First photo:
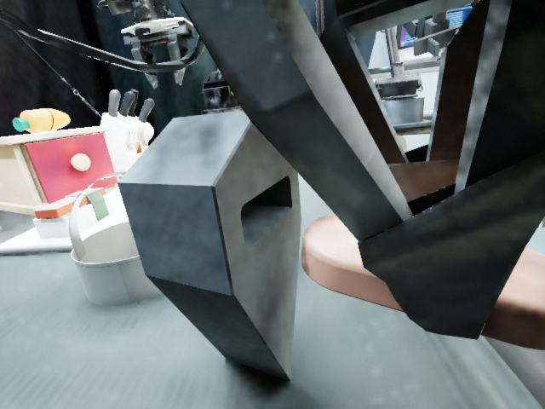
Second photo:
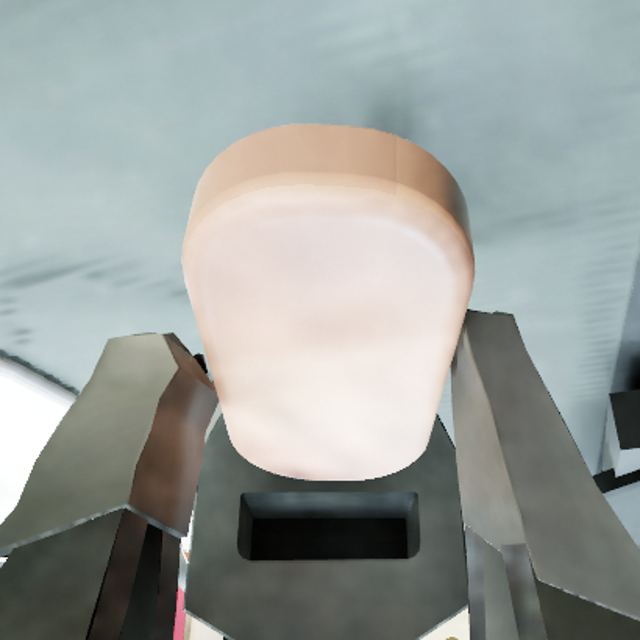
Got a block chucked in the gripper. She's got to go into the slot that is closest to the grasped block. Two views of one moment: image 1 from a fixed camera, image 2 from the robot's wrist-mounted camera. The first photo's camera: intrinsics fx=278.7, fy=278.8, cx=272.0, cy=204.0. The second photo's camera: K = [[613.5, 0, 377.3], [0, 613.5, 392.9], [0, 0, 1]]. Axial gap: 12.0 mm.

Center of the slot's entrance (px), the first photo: (270, 207)
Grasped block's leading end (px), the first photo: (306, 237)
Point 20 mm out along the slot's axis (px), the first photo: (329, 211)
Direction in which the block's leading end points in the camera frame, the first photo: [-0.90, -0.17, 0.40]
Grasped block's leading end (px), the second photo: (330, 458)
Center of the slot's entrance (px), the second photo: (329, 525)
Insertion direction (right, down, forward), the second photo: [-0.07, 0.43, 0.90]
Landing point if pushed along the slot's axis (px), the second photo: (330, 477)
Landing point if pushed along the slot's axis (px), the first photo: (273, 233)

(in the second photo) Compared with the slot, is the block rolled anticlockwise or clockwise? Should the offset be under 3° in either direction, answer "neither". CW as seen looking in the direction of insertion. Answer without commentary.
neither

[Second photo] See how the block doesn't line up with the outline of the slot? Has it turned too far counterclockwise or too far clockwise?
clockwise

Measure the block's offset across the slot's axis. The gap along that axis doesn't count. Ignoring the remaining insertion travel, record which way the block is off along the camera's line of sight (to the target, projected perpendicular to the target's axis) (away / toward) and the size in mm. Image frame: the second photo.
Away, 10 mm

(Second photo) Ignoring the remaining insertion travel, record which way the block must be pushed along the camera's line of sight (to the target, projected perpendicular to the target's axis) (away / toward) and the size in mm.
Toward, 10 mm

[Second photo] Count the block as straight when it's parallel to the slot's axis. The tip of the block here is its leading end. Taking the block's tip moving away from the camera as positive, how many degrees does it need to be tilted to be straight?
7°

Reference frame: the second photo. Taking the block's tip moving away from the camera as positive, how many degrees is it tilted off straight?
-7°

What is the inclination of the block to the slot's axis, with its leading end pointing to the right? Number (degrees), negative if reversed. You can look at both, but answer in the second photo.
0

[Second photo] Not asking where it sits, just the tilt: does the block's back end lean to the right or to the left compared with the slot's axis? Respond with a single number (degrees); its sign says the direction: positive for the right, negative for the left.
0

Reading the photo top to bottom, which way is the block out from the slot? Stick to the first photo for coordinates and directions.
Toward the bottom

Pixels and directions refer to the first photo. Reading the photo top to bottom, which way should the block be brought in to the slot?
Toward the top
